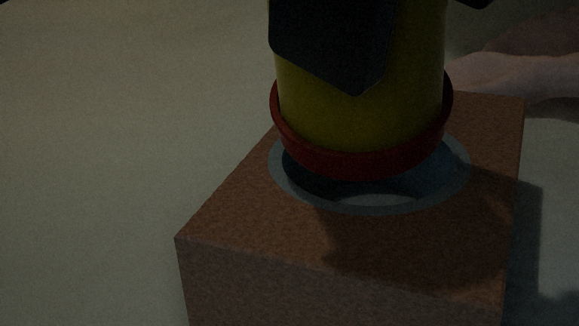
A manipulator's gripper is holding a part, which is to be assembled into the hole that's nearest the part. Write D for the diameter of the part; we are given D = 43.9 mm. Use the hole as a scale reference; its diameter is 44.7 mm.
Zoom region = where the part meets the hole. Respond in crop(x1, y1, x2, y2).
crop(230, 6, 550, 326)
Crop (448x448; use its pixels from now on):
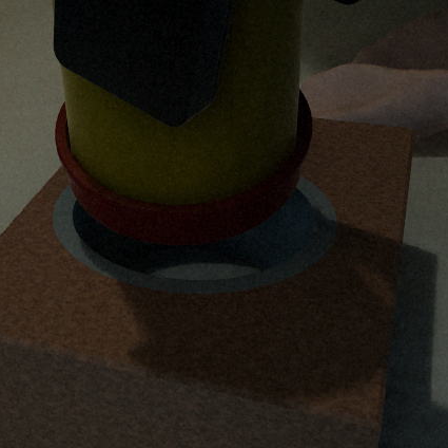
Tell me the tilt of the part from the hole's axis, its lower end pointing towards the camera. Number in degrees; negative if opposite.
-17
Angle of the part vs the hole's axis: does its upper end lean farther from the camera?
no
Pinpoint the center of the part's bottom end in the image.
(182, 159)
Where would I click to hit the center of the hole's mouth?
(191, 210)
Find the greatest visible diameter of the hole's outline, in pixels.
243 px
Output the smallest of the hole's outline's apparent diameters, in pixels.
122 px
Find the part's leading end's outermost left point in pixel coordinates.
(68, 161)
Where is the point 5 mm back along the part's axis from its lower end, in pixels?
(181, 139)
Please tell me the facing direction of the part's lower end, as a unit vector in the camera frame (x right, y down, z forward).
[0.11, 0.67, 0.73]
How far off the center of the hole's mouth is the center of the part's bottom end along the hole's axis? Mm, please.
10 mm
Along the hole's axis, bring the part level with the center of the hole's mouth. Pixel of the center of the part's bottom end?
(181, 209)
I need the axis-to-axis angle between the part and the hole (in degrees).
17°
